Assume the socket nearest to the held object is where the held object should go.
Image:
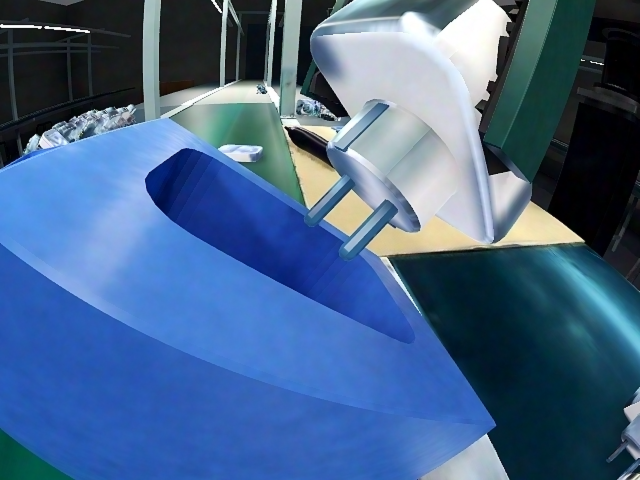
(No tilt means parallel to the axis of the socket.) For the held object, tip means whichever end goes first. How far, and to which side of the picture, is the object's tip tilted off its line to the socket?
6° to the left
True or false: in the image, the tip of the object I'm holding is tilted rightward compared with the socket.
False
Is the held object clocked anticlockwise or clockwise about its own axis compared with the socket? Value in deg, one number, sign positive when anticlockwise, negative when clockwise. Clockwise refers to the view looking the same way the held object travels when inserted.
19
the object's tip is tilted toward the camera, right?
yes
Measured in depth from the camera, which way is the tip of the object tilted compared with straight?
Toward the camera
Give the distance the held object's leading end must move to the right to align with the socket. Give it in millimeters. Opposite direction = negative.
-6.3
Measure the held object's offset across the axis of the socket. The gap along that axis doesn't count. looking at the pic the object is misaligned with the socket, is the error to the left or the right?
to the right
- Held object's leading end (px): [322, 239]
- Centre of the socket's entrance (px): [295, 237]
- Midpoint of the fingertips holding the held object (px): [398, 120]
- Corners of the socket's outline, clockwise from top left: [122, 192], [191, 142], [364, 255], [429, 354]
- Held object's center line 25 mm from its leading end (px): [383, 177]
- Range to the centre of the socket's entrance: 8.5 cm
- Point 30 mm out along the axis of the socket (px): [363, 152]
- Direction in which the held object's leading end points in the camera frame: [-0.69, 0.72, 0.01]
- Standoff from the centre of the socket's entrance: 4.3 mm
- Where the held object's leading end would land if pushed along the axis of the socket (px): [313, 251]
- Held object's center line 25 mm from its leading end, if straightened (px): [379, 169]
